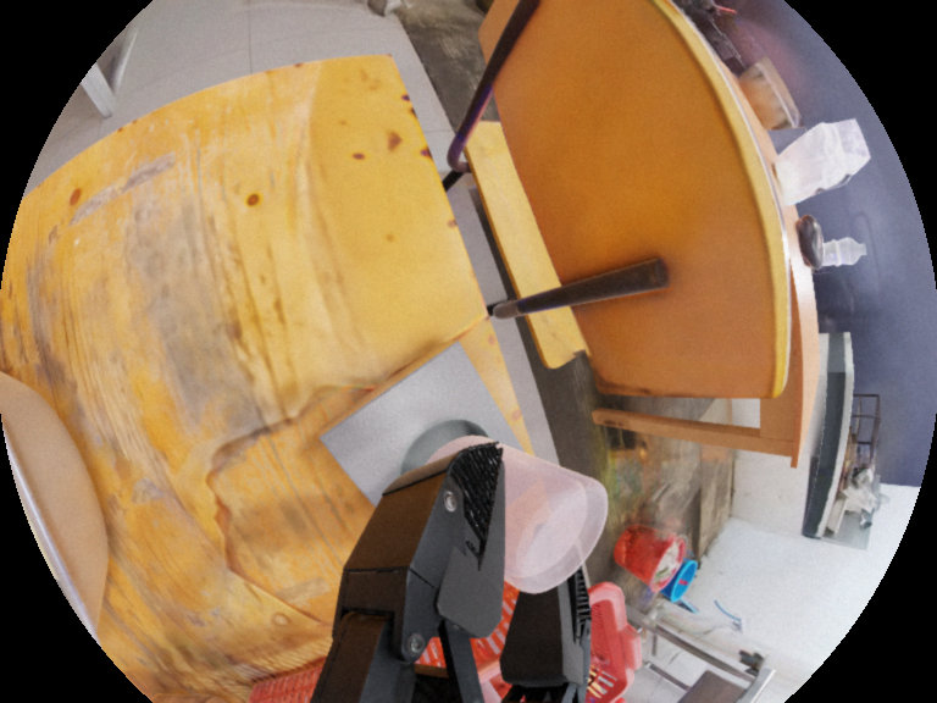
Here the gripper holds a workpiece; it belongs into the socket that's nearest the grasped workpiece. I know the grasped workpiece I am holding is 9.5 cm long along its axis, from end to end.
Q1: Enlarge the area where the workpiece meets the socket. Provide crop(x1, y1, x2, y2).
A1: crop(320, 350, 590, 620)
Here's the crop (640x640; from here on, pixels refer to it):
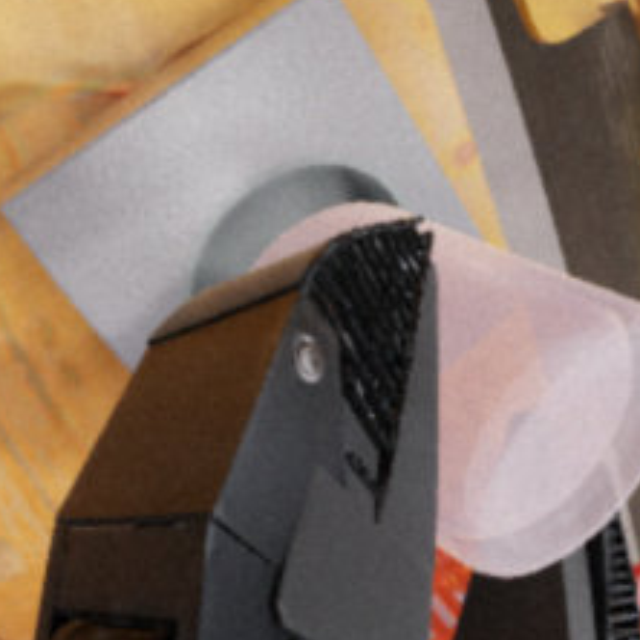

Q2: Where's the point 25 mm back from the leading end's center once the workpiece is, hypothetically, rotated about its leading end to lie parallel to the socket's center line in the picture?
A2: (379, 347)

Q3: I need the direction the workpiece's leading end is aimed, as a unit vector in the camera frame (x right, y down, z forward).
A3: [-0.47, 0.07, 0.88]

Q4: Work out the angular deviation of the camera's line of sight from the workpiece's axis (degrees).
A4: 32 degrees

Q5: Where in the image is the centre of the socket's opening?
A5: (303, 271)

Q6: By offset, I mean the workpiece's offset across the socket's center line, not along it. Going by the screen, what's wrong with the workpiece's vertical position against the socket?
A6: It's low

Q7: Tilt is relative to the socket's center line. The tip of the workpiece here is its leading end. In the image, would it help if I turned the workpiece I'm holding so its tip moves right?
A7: Yes

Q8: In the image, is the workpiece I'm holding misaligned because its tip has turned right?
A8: No

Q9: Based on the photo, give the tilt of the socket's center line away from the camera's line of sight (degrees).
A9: 28 degrees

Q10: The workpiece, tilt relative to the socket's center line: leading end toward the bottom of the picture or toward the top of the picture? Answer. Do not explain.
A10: down

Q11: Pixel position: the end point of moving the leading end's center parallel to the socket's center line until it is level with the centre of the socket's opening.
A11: (303, 285)
